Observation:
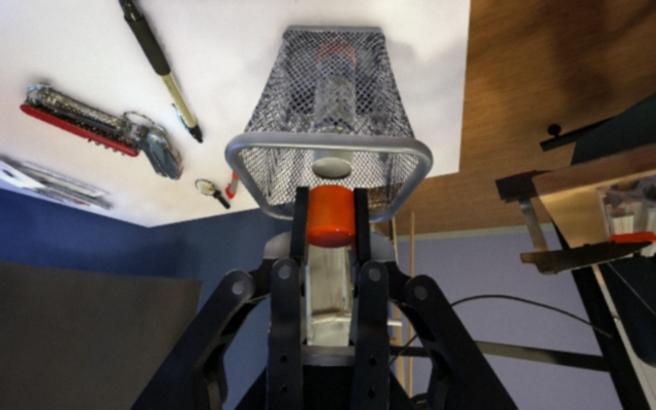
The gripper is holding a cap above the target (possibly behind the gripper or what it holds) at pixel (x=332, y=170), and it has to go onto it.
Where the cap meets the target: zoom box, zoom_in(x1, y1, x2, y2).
zoom_in(300, 110, 440, 250)
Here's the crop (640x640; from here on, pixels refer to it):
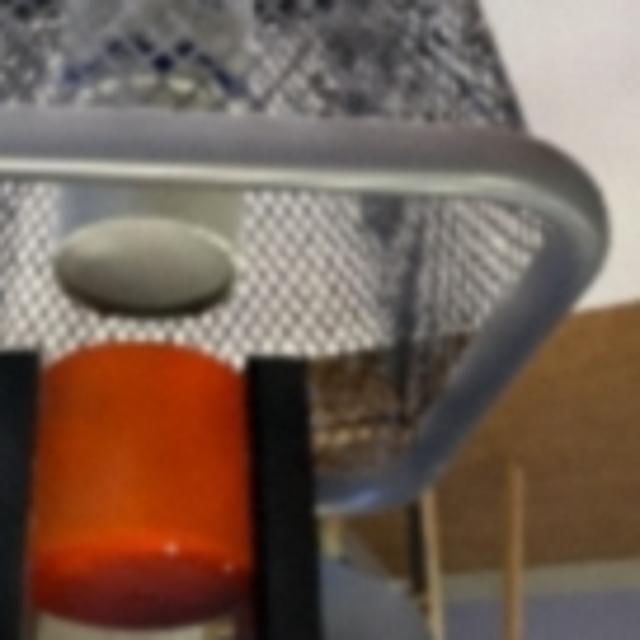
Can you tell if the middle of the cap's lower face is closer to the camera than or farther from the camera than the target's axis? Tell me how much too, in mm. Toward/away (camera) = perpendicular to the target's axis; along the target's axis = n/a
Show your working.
Leading end at (140, 402), target at (145, 275)
Gap along the axis ≈ 15.4 mm
Pushed straight on, it lands at (144, 293)
Its miss has a component of 17.8 px farther from the camera
Scale that way ≈ 4.26 px/mm
Offset = 17.8 / 4.26 = 4.2 mm
Final answer: farther, 4.2 mm
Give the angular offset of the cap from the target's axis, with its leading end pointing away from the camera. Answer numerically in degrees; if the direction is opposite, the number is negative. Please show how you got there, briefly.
If it were straight, the cap would be seen about 65° from end-on
It's seen about 59° from end-on
Its back end leans 65 - 59 = 6° closer to the camera, so its leading end points farther from the camera
Final answer: 6
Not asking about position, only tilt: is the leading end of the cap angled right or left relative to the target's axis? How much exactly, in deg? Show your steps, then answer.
Leading end at (140, 402)
20 mm back along its center line: (136, 556)
If it were straight, that would be at (134, 563)
The difference has a component of 1.8 px right
At about 8.99 px/mm, that's 1.8 / 8.99 = 0.2 mm
Its back end leans asin(0.2 / 20) = 1° that way, so its leading end points left
Final answer: left, 1 degree
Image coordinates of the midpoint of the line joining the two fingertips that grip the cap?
(140, 384)
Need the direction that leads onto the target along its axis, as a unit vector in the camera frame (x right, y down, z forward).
[0.04, -0.92, 0.40]
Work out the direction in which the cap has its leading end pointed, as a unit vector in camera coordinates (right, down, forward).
[0.03, -0.87, 0.50]
